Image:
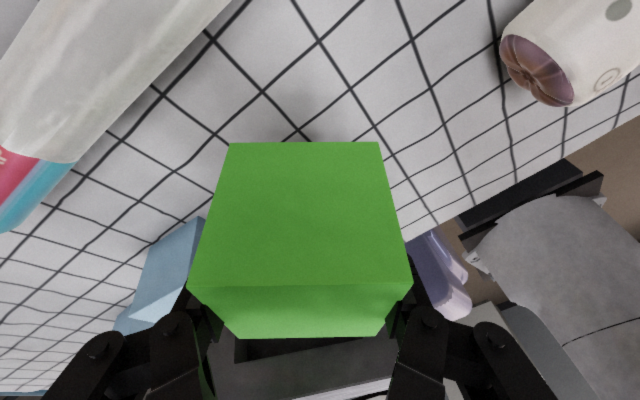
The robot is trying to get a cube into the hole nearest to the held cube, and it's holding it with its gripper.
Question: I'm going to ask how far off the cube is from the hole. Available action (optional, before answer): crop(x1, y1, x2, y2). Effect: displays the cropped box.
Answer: crop(130, 80, 450, 400)
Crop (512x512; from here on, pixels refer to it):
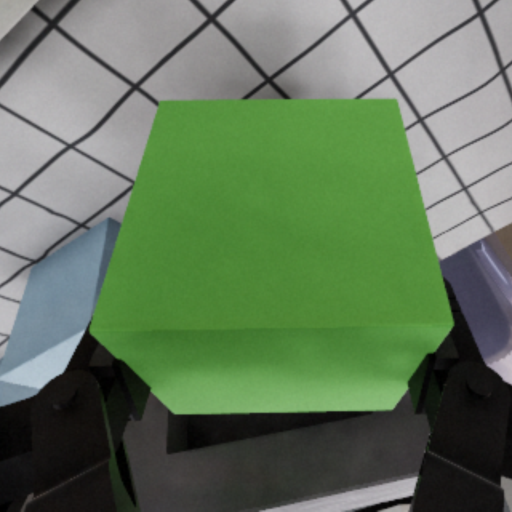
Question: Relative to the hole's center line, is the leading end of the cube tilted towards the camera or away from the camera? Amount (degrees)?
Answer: Away, 4.2 degrees
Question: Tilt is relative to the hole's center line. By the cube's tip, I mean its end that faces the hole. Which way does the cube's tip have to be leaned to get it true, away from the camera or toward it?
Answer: Toward
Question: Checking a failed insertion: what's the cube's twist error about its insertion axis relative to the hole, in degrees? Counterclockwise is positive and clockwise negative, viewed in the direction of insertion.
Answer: -8.8°
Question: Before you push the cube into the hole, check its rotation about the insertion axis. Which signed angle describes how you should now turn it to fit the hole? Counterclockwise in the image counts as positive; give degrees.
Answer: +8.8°
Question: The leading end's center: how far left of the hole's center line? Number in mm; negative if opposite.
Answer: -10.3
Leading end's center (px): [285, 309]
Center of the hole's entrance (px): [262, 335]
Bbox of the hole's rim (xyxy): [166, 250, 374, 454]
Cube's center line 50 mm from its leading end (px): [279, 235]
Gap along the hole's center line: 21.7 mm
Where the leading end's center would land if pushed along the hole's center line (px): [287, 335]
